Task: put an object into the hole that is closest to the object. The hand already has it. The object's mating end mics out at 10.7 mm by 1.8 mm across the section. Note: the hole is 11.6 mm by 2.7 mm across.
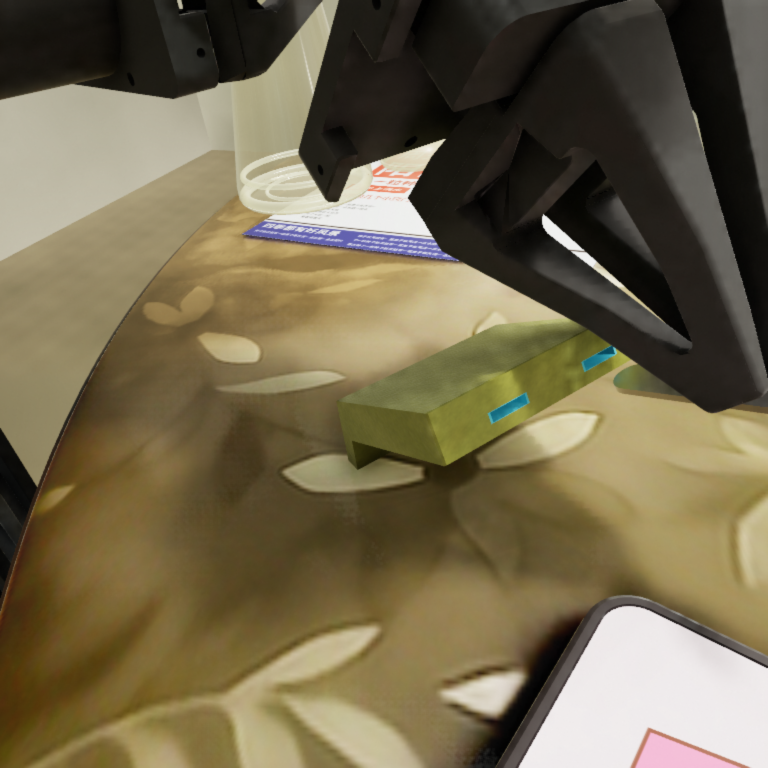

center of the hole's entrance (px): (599, 357)
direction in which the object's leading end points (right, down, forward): [-0.47, -0.10, 0.88]
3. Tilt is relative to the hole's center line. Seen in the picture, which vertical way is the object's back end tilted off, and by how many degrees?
Down, 4°
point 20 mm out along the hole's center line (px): (661, 357)
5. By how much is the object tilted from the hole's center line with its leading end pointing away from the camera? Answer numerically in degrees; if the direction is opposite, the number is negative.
-2
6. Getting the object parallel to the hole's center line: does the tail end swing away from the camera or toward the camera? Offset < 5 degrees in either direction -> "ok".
ok
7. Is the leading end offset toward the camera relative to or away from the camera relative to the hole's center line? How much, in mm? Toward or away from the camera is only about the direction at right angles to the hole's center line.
away, 2 mm
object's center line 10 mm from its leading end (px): (650, 380)
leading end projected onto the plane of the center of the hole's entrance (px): (603, 376)
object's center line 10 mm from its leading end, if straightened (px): (649, 377)
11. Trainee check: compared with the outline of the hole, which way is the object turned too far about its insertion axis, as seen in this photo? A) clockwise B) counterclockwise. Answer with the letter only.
B
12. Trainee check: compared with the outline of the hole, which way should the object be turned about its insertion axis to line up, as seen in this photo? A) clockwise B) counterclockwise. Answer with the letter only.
A
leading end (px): (618, 376)
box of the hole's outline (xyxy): [583, 345, 615, 370]
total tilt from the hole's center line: 4 degrees
